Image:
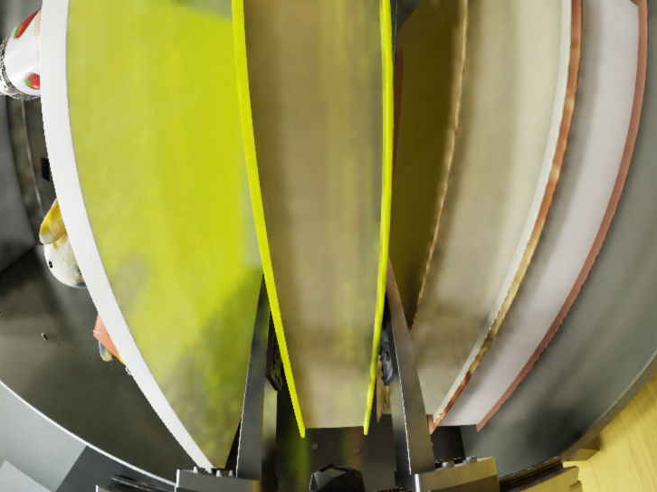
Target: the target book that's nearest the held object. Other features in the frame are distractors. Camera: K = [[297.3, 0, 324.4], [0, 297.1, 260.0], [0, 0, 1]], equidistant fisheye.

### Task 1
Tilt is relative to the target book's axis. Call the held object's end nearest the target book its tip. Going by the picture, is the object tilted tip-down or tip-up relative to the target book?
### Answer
tip-up

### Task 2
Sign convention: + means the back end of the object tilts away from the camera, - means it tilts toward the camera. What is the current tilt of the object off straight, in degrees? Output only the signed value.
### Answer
-5.1
